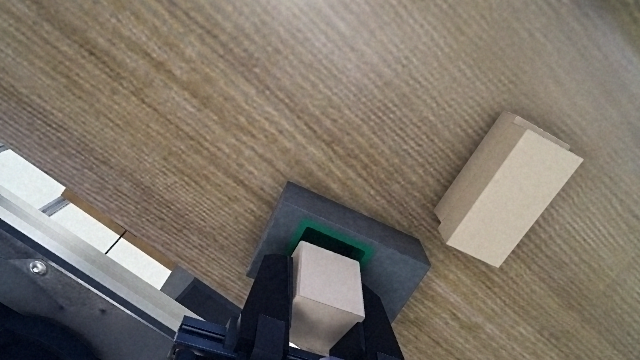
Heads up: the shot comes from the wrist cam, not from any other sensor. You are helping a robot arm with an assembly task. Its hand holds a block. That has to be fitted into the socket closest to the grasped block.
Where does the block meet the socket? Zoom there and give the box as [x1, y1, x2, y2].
[250, 180, 410, 340]
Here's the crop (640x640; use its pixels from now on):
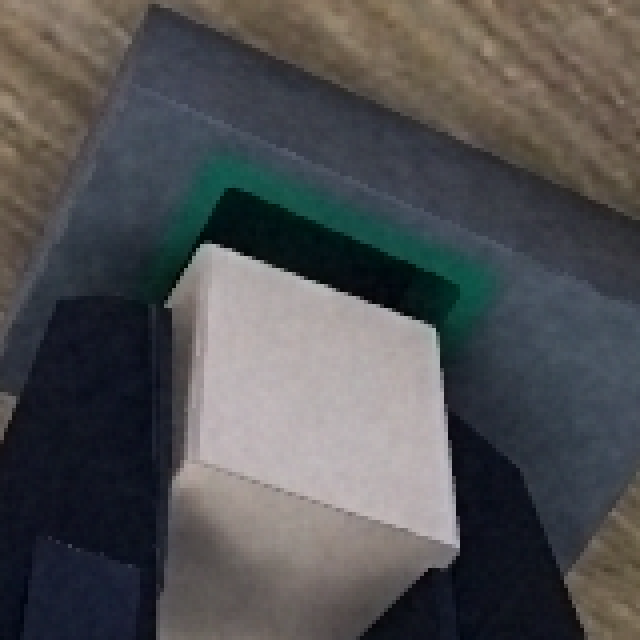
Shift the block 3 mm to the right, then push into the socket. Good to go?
Not yet. Swing the block's tail end 13° toward the viewer, pivoting on its leading end. Then make that move, and push it straight in.
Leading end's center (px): [267, 364]
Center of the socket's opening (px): [290, 335]
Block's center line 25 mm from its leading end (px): [264, 547]
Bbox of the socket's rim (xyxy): [119, 182, 466, 477]
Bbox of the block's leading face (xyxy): [100, 237, 441, 476]
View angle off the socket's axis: 33°
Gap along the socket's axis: 6 mm
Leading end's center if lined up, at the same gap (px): [290, 364]
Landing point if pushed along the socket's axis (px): [268, 335]
